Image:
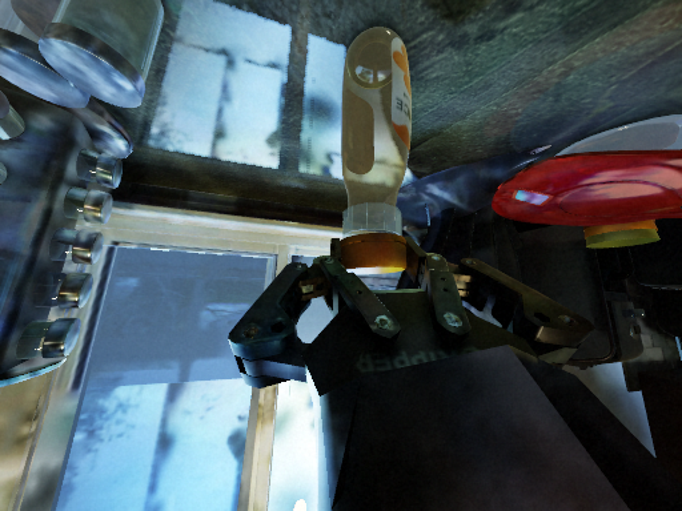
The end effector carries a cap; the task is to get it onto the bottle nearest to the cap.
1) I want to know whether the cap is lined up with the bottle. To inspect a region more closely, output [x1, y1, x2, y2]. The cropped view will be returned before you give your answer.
[340, 160, 480, 300]
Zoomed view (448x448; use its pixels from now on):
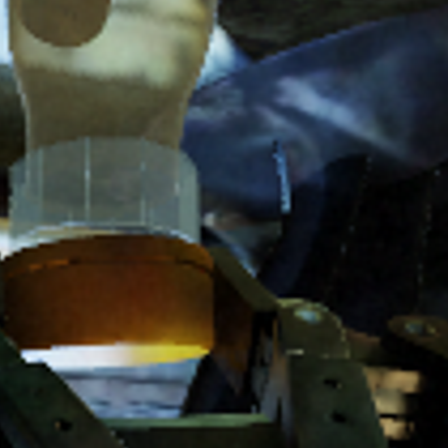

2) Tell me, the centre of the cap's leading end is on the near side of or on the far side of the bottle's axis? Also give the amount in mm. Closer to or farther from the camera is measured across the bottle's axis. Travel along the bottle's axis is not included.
Can't tell exactly from this view: probably between 11.0 mm to the near side and 6.0 mm to the far side. A closer look or another angle would help.

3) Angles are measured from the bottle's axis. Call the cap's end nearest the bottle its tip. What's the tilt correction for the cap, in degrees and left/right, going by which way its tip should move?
3.2° right

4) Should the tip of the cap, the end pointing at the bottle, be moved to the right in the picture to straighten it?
Yes
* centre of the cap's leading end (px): (99, 265)
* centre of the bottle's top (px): (100, 251)
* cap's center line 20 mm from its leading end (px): (103, 343)
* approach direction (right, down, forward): [0.04, -0.98, 0.19]
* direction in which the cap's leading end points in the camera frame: [-0.02, -0.98, 0.20]
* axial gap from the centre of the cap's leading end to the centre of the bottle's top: 3.6 mm
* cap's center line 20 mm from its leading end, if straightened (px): (99, 343)
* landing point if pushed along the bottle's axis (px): (100, 251)
